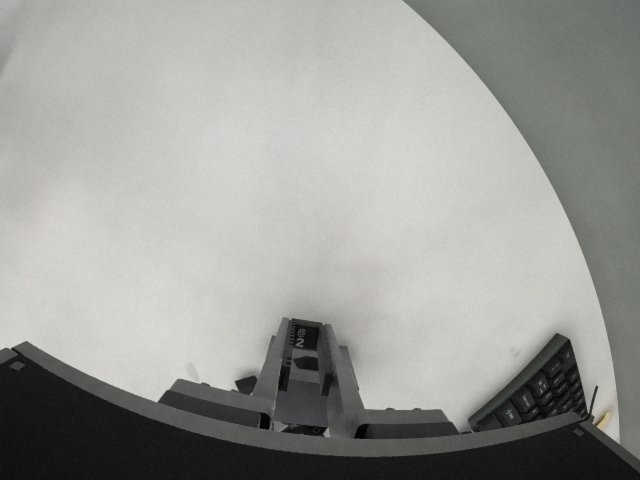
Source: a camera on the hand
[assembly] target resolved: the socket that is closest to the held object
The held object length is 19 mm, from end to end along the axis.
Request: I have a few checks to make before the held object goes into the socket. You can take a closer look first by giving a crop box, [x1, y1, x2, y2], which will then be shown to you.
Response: [230, 290, 360, 420]
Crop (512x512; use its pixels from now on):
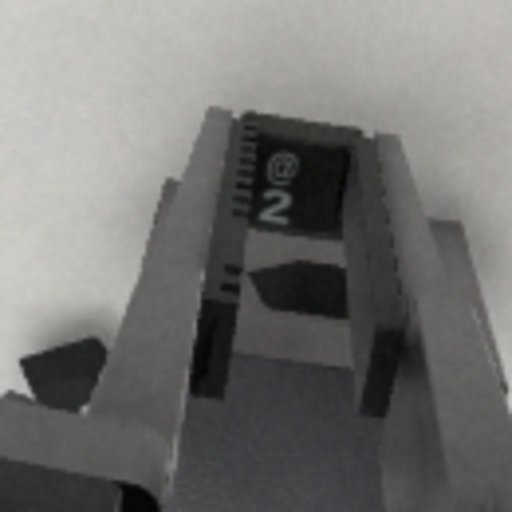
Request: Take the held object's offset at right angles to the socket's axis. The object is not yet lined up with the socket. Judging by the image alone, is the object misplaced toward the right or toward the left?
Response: Toward the left
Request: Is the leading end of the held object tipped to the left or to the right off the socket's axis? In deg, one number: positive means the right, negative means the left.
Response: 1
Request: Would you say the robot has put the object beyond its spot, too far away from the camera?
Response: No
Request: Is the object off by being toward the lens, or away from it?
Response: Toward the lens, 7.6 mm.
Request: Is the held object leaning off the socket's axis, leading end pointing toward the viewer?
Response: Yes
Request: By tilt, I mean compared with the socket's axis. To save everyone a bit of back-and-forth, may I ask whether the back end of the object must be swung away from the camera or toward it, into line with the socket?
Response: Toward
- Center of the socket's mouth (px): [320, 288]
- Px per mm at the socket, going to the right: 6.4
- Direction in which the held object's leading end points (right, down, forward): [-0.17, 0.99, 0.02]
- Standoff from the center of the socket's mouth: 11.9 mm
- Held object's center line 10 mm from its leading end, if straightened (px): [294, 179]
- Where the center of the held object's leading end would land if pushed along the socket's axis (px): [271, 304]
